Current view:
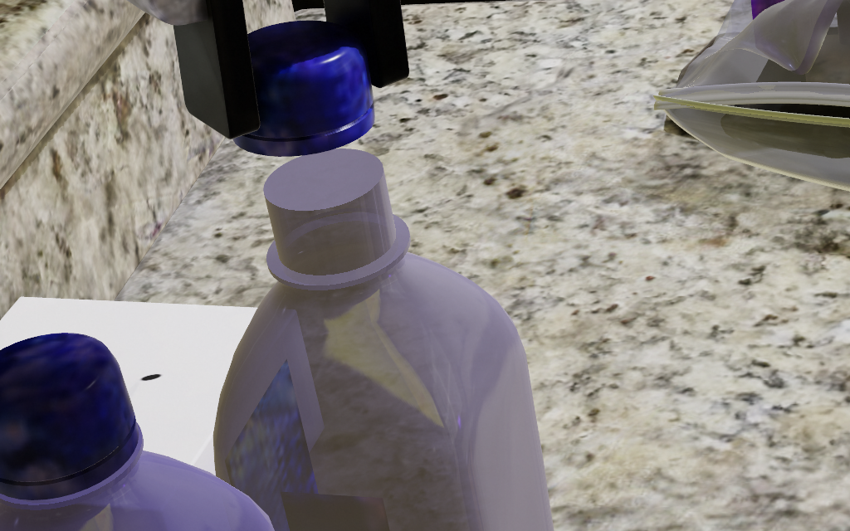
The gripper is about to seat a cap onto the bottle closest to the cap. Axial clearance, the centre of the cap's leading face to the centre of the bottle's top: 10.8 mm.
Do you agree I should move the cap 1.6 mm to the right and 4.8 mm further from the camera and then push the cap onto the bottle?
No. That move goes the wrong way. Swing the cap's rear end 4° to the left and 3° nearer to the camera, pivoting on its leading end. Move the cap 1.6 mm to the right and 4.8 mm nearer to the camera. Then slide it straight on.
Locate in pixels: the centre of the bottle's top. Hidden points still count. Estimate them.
(323, 178)
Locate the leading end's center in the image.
(303, 126)
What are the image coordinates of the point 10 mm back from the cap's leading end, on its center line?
(297, 82)
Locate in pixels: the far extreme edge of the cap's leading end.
(297, 98)
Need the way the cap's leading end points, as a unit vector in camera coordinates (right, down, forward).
[0.11, 0.88, 0.46]
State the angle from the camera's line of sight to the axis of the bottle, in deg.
62
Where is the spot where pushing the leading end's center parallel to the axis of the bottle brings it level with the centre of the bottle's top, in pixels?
(313, 170)
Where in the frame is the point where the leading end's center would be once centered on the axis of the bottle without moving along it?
(313, 134)
